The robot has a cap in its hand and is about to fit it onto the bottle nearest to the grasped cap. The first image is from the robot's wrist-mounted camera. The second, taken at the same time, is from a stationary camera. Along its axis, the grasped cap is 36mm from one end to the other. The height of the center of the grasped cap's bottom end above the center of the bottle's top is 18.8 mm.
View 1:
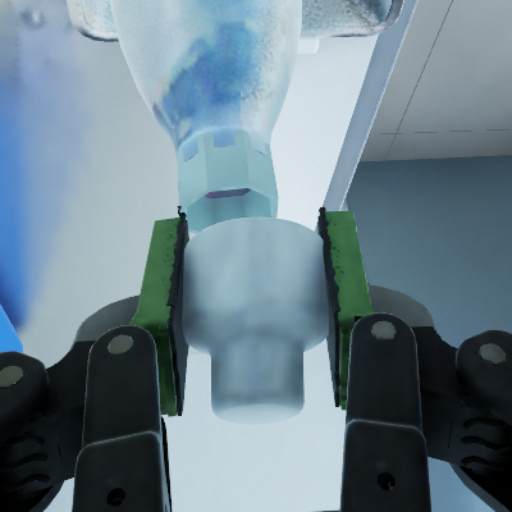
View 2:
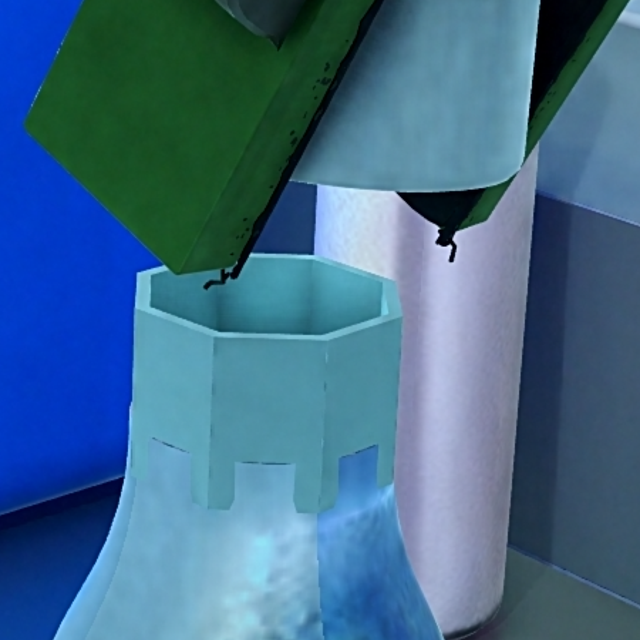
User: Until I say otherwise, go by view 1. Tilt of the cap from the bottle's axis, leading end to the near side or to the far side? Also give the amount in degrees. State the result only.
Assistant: Near side, 1.0°
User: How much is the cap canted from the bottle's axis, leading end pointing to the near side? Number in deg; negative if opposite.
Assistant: 1.0
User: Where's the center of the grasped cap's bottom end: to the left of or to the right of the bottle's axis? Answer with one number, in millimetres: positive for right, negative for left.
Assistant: 5.6
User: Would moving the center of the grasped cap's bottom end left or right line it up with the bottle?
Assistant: Left
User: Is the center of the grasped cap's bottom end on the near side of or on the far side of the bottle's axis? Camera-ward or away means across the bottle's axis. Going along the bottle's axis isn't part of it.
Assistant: Near side
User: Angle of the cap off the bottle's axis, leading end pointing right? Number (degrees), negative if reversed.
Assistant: 5.9
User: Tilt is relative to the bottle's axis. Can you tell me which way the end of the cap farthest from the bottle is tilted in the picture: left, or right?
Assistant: Left
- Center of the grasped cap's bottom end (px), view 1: [255, 249]
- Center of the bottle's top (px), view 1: [229, 213]
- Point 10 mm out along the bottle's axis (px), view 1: [232, 246]
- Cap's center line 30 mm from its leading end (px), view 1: [257, 382]
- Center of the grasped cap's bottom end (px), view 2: [342, 156]
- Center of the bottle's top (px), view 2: [268, 293]
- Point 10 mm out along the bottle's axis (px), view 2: [272, 200]
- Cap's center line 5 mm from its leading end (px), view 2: [348, 105]
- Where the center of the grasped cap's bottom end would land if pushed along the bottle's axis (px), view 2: [332, 338]
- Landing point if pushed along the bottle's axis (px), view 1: [247, 185]
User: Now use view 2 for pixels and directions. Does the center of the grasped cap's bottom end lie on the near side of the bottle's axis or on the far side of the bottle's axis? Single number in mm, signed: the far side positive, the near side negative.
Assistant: -12.8
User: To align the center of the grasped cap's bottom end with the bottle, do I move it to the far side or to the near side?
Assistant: Far side
